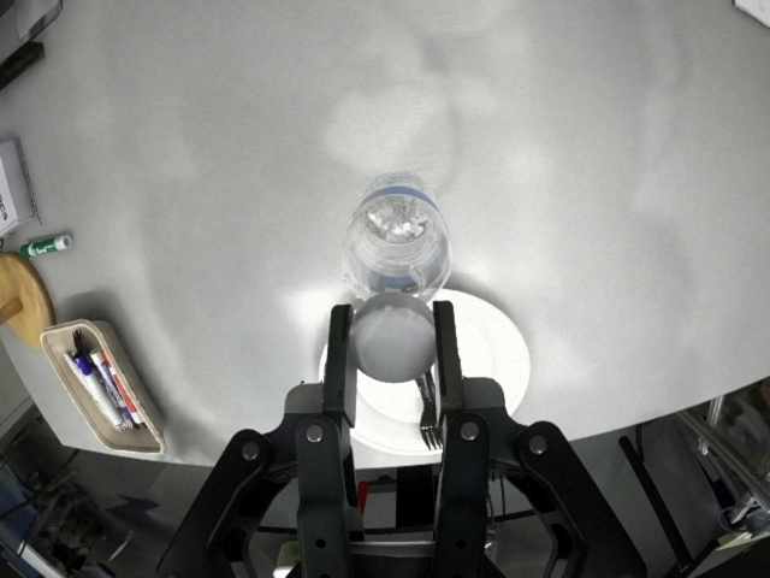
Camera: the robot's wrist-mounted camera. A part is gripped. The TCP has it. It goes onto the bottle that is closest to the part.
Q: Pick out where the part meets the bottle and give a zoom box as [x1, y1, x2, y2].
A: [320, 230, 510, 420]
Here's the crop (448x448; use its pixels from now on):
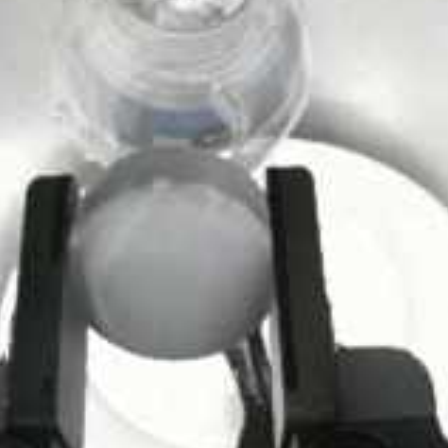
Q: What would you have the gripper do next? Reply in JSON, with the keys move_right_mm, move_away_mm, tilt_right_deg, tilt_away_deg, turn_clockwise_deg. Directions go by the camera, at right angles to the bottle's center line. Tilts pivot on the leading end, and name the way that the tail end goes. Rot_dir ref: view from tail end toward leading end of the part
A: {"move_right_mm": 0.0, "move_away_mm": 1.5, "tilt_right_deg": 1, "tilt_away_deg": -1, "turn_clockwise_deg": 0}
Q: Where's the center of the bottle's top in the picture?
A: x=178, y=151
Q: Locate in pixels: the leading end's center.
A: x=174, y=234
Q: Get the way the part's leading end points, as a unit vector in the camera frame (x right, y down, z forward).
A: [0.05, -0.42, 0.91]
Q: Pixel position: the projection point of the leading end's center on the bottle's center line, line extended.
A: x=174, y=243
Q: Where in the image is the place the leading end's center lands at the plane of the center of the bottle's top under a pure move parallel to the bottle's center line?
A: x=178, y=143
